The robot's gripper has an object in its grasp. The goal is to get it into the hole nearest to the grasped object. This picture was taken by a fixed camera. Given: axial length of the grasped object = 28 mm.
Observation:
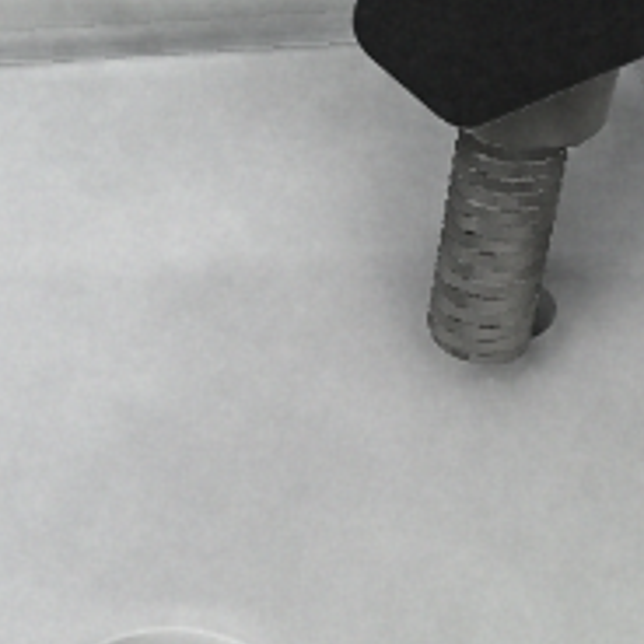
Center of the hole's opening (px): (500, 302)
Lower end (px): (477, 333)
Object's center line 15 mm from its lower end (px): (507, 168)
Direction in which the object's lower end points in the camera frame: [-0.08, 0.81, 0.58]
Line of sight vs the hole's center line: 50°
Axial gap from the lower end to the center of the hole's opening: 2.2 mm
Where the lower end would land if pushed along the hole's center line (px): (474, 354)
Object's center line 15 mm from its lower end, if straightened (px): (502, 180)
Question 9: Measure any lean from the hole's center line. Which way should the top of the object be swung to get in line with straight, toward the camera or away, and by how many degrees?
Toward the camera, 6°
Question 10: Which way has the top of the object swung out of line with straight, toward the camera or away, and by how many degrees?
Away from the camera, 6°
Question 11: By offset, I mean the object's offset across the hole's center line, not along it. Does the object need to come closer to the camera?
No.
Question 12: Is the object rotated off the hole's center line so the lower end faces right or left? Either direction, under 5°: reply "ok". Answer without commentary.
ok
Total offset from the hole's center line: 6.9 mm
